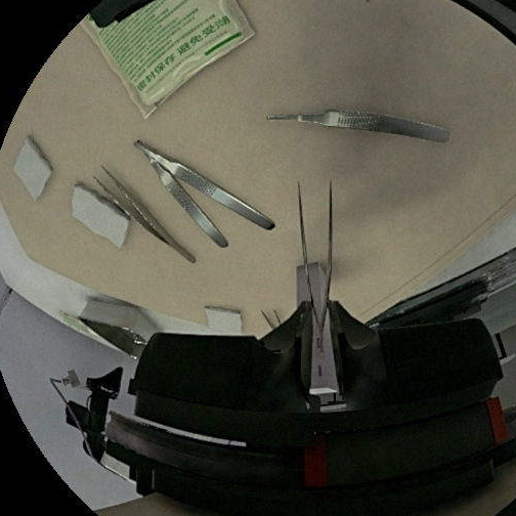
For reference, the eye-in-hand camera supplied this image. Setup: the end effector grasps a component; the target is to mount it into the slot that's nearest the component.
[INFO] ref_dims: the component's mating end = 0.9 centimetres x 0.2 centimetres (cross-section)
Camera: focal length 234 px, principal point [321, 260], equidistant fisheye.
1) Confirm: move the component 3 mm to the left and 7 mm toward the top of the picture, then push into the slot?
Not yet. Swing the component's rear end 15° to the left and 10° toward the bottom of the picture, pivoting on its leading end. Then make that move, and push it straight in.
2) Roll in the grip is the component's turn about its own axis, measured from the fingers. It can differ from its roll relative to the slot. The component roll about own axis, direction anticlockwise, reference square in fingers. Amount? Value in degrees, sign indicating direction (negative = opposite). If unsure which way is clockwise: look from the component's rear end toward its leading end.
2
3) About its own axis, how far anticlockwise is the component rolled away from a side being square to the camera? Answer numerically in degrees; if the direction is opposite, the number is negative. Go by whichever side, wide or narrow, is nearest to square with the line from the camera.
2
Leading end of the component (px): [321, 350]
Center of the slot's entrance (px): [318, 343]
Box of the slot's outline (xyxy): [316, 337, 320, 349]
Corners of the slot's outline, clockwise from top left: [316, 338], [319, 337], [320, 348], [317, 349]
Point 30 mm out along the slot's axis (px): [305, 331]
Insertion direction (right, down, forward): [0.28, 0.59, 0.76]
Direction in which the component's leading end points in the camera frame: [0.02, 0.75, 0.67]
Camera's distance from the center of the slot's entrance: 19.6 cm
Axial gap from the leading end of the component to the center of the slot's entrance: 1 mm
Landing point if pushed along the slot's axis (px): [322, 350]
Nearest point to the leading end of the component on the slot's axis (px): [317, 342]
